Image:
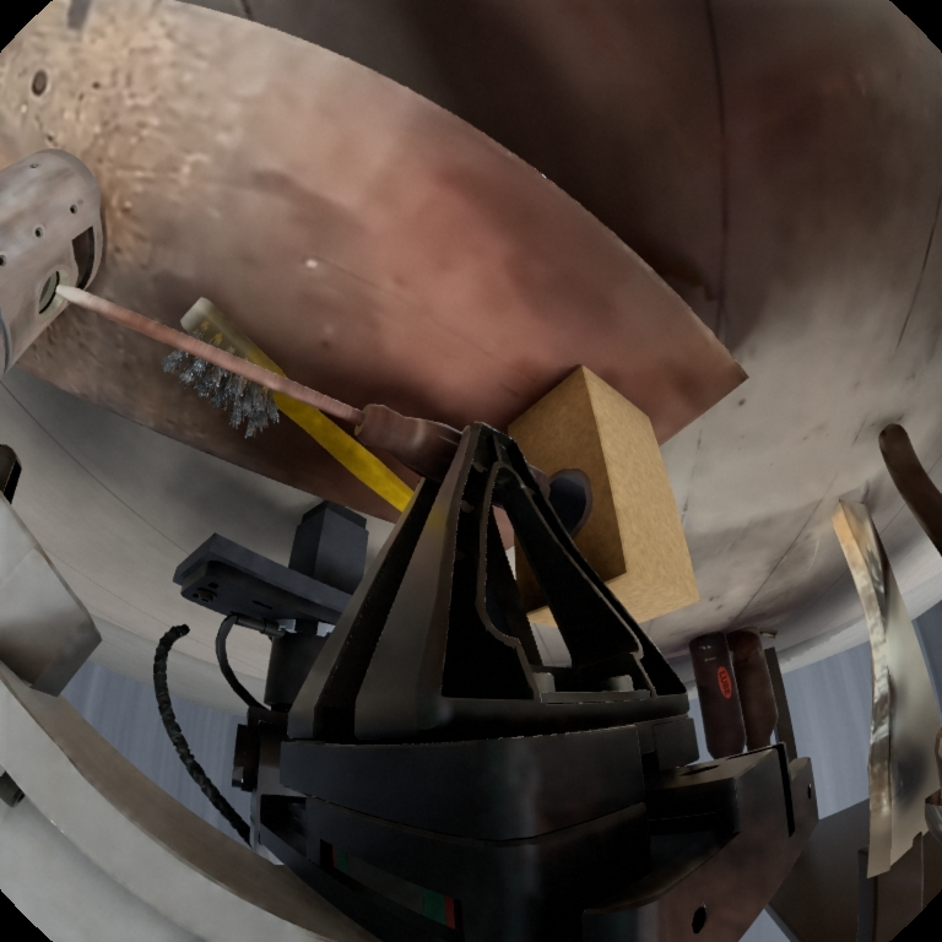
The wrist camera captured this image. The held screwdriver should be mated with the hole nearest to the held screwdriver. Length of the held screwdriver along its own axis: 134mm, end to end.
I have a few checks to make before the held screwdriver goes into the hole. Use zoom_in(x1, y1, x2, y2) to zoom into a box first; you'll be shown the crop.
zoom_in(380, 360, 610, 590)
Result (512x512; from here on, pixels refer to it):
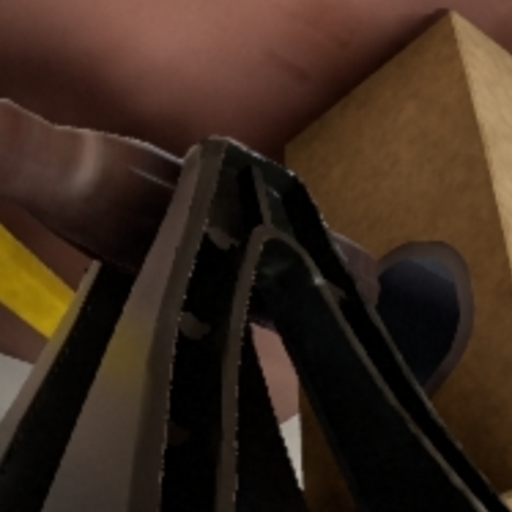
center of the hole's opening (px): (399, 328)
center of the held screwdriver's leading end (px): (351, 302)
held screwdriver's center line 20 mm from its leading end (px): (229, 249)
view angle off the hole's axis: 49°
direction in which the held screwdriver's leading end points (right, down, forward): [0.80, 0.34, 0.50]
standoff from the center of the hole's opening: 0.39 cm
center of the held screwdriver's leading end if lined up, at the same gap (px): (378, 318)
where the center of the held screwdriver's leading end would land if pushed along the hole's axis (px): (372, 312)
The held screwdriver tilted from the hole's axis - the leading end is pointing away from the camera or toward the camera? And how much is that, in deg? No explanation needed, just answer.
1° away
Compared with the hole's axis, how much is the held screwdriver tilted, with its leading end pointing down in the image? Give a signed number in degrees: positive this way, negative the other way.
-1
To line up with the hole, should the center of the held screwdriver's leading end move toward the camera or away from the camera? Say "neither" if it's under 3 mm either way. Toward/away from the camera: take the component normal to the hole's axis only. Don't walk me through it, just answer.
toward
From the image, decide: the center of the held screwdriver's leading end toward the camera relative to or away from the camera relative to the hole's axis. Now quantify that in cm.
0.63 cm away
